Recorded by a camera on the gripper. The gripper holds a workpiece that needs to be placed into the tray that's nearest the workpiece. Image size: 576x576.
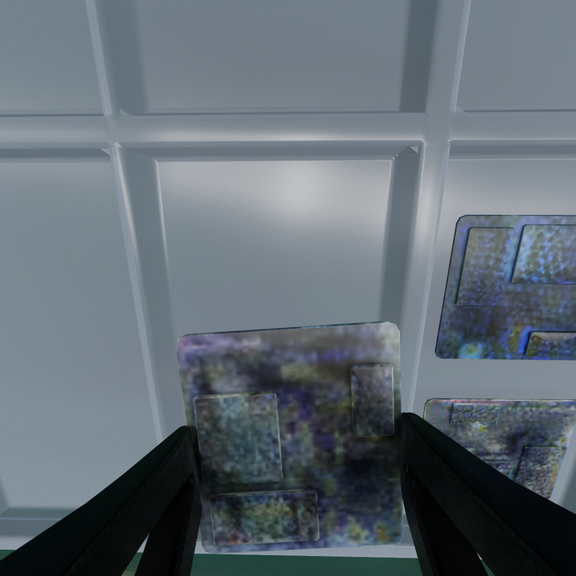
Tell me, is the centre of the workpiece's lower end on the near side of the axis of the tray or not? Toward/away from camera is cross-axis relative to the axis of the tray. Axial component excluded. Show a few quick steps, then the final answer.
Leading end at (294, 443), tray at (274, 387)
Gap along the axis ≈ 36.1 mm
Pushed straight in, it lands at (294, 369)
Its miss has a component of 18.7 px to the near side
Scale that way ≈ 2.26 px/mm
Offset = 18.7 / 2.26 = 8.3 mm
So: yes

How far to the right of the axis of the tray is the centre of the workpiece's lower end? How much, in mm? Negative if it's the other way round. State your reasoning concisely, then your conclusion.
Leading end at (294, 443), tray at (274, 387)
Gap along the axis ≈ 36.1 mm
Pushed straight in, it lands at (294, 369)
Its miss has a component of 18.9 px right
Scale that way ≈ 2.64 px/mm
Offset = 18.9 / 2.64 = 7.2 mm
So: 7.2

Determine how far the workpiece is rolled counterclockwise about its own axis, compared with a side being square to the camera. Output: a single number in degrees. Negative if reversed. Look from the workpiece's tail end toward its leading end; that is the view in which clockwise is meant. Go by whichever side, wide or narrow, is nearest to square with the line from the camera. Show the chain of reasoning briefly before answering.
Across its leading end, its midline runs from (190, 449) to (400, 436)
Square to the camera, that would run from (189, 445) to (400, 440)
So it's rolled about 2° counterclockwise
So: 2

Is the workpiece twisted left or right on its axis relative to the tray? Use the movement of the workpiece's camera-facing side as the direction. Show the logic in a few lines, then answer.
Across its leading end, its midline runs from (190, 449) to (400, 436)
Matched to the tray, that would run from (189, 442) to (400, 443)
So it's rolled about 4° left
So: left

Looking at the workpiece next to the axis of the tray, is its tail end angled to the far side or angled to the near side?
near side

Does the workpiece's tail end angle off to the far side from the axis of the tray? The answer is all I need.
no

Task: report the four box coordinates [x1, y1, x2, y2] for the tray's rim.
[119, 143, 423, 546]

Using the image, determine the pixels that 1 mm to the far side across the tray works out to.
2.2

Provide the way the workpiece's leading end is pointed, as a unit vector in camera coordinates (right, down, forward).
[0.01, -0.16, 0.99]

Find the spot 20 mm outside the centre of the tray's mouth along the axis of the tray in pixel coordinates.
(271, 424)

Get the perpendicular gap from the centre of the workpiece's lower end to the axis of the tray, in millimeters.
11.0 mm
